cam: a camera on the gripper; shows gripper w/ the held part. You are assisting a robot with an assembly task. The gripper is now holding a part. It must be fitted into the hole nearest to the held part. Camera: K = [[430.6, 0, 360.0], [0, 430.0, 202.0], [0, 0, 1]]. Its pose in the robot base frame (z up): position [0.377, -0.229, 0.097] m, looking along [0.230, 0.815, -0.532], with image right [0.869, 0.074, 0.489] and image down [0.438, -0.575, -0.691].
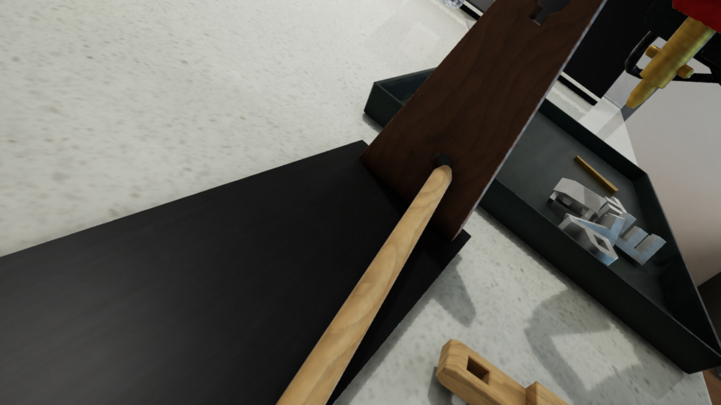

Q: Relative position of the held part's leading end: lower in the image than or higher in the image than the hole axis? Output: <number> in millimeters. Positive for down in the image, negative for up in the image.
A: 1.5
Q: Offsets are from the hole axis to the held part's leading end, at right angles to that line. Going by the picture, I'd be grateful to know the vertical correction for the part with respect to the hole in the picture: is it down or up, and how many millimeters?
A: Up, 1.5 mm
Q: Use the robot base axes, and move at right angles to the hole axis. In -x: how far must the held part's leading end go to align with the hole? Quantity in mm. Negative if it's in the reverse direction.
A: 3.3
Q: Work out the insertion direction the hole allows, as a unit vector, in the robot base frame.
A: [0.50, 0.87, 0.00]
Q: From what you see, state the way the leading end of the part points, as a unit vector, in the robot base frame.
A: [0.33, 0.94, 0.08]
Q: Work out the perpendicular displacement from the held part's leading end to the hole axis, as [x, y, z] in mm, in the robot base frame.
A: [-3.3, 1.9, -0.7]
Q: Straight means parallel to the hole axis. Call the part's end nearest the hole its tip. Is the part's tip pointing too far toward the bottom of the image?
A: No
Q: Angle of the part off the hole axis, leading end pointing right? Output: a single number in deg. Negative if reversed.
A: -6
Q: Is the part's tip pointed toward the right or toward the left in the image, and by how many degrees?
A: Toward the left, 6°
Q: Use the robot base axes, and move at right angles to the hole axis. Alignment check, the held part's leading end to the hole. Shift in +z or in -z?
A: -z
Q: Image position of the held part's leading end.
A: (445, 170)
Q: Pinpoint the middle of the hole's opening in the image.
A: (440, 164)
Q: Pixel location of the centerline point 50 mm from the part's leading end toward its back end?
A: (406, 234)
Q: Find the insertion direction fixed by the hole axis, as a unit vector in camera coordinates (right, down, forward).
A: [0.50, -0.28, 0.82]
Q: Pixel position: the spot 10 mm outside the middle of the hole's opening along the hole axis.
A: (431, 169)
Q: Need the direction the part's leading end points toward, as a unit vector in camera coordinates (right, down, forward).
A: [0.40, -0.45, 0.80]
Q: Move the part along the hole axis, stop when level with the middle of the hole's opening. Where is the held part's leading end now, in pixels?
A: (448, 168)
